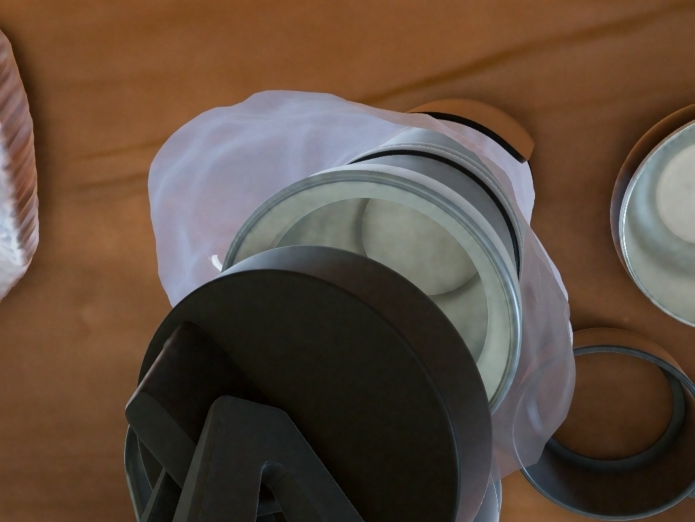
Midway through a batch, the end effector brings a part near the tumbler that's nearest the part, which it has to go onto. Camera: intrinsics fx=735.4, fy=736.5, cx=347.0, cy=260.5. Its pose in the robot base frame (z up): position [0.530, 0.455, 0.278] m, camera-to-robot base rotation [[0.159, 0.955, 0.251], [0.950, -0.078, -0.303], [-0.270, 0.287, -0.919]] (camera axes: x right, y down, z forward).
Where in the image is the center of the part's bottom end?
(319, 417)
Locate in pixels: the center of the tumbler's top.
(359, 326)
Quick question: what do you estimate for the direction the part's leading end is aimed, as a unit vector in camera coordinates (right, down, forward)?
[0.40, -0.16, 0.90]
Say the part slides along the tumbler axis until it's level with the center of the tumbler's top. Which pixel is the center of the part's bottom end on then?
(337, 389)
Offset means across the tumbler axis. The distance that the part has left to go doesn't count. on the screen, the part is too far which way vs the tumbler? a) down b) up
a
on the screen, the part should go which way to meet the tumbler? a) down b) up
b
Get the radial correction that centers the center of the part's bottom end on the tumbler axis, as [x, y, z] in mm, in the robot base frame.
[-15.1, 7.8, 0.0]
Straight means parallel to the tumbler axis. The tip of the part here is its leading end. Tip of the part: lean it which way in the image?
Left
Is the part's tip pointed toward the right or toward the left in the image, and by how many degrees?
Toward the right, 8°
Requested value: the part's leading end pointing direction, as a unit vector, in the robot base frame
[0.13, 0.12, -0.98]
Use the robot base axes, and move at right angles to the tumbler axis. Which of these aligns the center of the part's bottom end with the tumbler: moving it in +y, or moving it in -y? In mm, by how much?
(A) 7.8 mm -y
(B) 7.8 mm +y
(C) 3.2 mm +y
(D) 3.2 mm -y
B
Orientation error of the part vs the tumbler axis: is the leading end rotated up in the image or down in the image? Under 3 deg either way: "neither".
down
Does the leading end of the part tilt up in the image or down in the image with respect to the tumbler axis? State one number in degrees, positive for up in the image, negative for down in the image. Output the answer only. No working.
-6
